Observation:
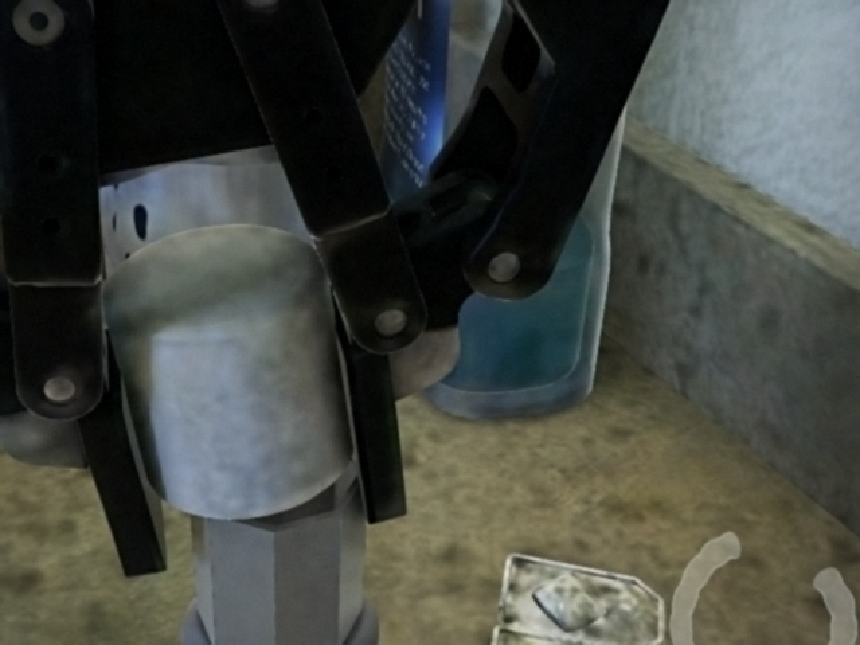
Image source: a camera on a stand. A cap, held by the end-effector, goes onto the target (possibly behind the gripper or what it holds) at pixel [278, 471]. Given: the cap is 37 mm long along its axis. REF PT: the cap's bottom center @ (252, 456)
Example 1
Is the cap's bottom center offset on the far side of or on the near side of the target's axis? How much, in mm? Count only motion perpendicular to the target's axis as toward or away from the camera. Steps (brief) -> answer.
Bottom at (252, 456), target at (278, 471)
Gap along the axis ≈ 1.9 mm
Pushed straight on, it lands at (252, 465)
Its miss has a component of 6.4 px to the far side
Scale that way ≈ 3.77 px/mm
Offset = 6.4 / 3.77 = 1.7 mm
Final answer: Far side, 1.7 mm
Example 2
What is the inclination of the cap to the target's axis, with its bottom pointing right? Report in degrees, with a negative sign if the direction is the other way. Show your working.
Bottom at (252, 456)
30 mm back along its center line: (224, 307)
If it were straight, that would be at (248, 306)
The difference has a component of 24.7 px left
At about 6.48 px/mm, that's 24.7 / 6.48 = 3.8 mm
Its back end leans asin(3.8 / 30) = 7° that way, so its bottom points right
Final answer: 7
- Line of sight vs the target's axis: 50 degrees
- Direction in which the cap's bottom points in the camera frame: [0.07, 0.84, 0.54]
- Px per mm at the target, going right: 5.9
